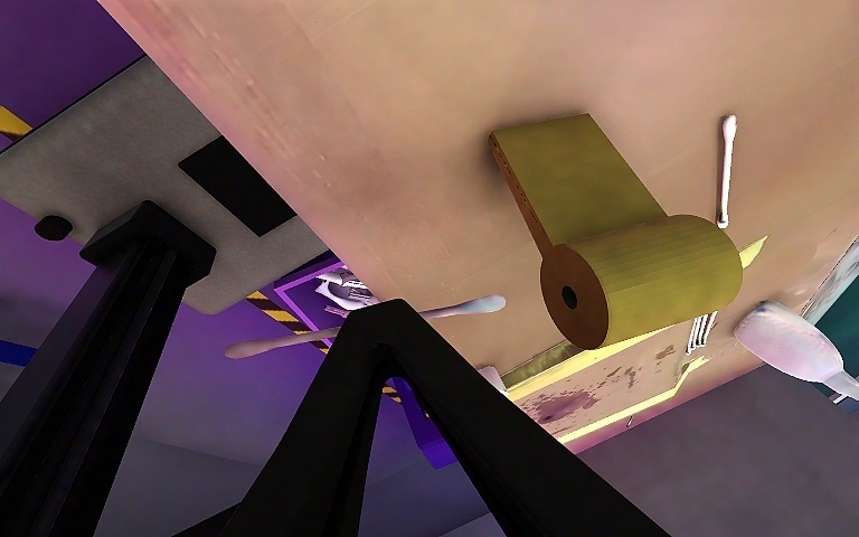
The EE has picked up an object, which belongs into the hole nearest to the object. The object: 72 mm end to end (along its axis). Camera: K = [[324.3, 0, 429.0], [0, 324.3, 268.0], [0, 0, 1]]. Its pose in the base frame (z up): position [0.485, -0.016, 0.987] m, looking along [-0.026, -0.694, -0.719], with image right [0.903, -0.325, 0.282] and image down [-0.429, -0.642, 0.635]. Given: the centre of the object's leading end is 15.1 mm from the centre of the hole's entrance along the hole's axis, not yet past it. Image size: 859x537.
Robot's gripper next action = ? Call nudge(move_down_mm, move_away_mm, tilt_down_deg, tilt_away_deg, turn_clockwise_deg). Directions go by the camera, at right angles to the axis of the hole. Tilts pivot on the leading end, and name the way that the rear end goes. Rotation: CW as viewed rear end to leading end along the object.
nudge(3.5, -2.7, 5, -9, 0)

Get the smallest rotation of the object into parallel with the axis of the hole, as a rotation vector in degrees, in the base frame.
[3, 9, -4]

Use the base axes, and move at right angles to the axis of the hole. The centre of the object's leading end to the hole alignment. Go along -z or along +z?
+z

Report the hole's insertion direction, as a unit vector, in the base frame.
[0.96, -0.27, 0.00]

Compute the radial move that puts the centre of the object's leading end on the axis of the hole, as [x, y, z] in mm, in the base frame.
[0.0, 0.1, 4.4]
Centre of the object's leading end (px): (506,300)
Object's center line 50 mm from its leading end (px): (312,335)
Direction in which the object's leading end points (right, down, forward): [0.98, -0.18, -0.01]
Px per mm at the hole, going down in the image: 4.1
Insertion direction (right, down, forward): [0.96, -0.24, 0.16]
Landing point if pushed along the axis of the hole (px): (559,285)
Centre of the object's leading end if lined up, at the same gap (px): (514,313)
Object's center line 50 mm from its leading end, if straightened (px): (304,356)
